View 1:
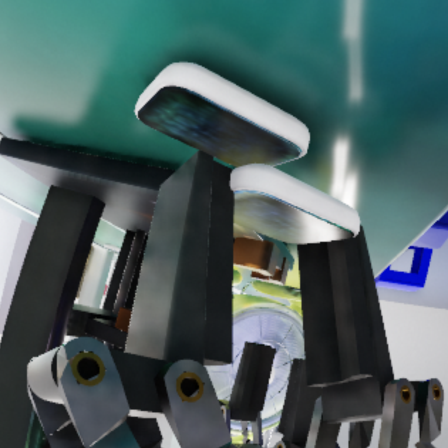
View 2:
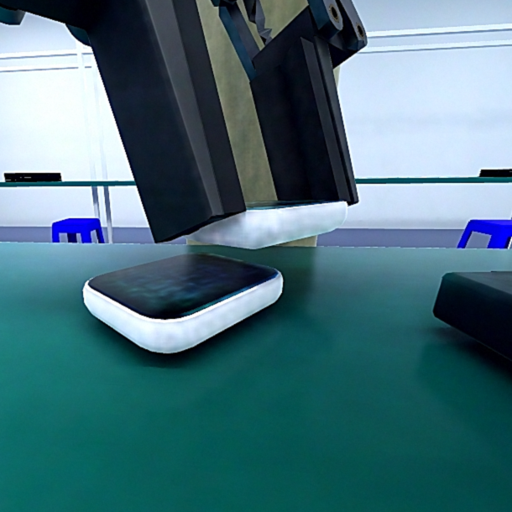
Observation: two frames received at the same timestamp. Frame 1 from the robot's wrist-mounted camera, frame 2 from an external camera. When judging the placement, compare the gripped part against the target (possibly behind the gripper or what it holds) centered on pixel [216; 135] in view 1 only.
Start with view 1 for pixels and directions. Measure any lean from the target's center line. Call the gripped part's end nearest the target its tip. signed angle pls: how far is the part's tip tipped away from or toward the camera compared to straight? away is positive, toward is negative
+3°

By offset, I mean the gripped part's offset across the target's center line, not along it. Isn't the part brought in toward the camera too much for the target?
No

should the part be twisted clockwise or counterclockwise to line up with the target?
counterclockwise

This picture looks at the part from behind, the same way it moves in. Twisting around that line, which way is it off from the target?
Clockwise.

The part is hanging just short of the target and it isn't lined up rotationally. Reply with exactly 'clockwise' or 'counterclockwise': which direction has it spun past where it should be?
clockwise

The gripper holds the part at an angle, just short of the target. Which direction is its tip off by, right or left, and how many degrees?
Left, 2 degrees

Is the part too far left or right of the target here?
right

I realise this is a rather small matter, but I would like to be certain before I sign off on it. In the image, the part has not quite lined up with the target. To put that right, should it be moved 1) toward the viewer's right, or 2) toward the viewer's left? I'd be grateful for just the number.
2

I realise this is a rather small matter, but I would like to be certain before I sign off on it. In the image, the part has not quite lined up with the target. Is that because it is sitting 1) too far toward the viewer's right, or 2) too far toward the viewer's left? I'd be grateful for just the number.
1
